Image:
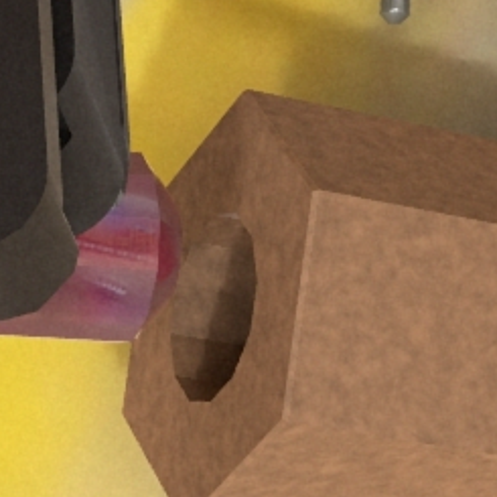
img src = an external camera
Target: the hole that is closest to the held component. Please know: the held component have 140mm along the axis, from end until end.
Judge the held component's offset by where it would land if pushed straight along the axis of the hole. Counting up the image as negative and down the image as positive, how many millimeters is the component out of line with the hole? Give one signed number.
-5.2 mm
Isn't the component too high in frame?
Yes
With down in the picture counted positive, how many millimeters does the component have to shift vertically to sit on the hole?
5.2 mm
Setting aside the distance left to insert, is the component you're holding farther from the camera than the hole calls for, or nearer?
Nearer
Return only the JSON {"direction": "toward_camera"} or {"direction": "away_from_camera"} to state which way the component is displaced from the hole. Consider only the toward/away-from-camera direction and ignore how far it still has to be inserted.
{"direction": "toward_camera"}
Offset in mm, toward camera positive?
5.7 mm
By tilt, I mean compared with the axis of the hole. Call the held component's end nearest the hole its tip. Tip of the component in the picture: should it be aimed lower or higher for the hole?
lower
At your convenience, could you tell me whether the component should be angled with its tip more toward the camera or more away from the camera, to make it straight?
Away
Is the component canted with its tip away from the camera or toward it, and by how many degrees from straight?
Tip toward the camera, 5°
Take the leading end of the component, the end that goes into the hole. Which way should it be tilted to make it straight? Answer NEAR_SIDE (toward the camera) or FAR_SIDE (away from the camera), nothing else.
FAR_SIDE
